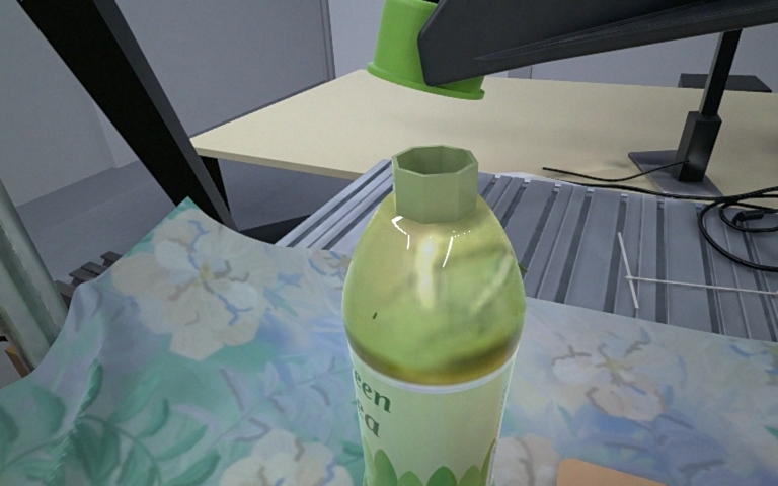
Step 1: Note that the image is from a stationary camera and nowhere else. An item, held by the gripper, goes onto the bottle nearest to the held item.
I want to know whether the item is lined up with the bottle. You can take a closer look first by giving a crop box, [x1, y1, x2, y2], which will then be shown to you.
[300, 50, 470, 220]
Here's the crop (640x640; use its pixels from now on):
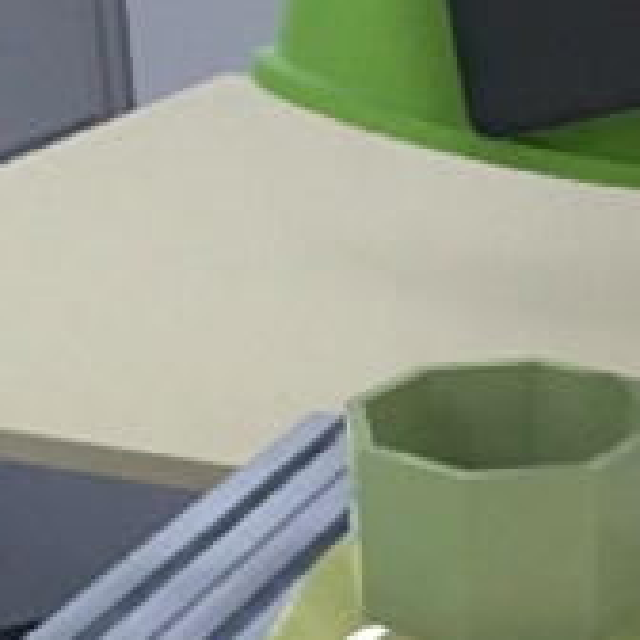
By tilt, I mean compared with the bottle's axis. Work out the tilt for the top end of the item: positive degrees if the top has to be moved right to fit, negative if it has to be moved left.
-14°
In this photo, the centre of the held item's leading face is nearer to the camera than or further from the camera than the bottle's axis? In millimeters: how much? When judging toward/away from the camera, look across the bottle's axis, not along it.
nearer, 1 mm
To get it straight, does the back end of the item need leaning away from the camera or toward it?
Toward the camera
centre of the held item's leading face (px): (470, 126)
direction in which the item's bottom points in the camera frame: [-0.21, 0.87, 0.44]
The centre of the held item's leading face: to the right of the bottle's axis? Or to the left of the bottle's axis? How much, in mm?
left, 3 mm
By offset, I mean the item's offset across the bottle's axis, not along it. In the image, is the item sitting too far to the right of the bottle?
No
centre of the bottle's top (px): (504, 412)
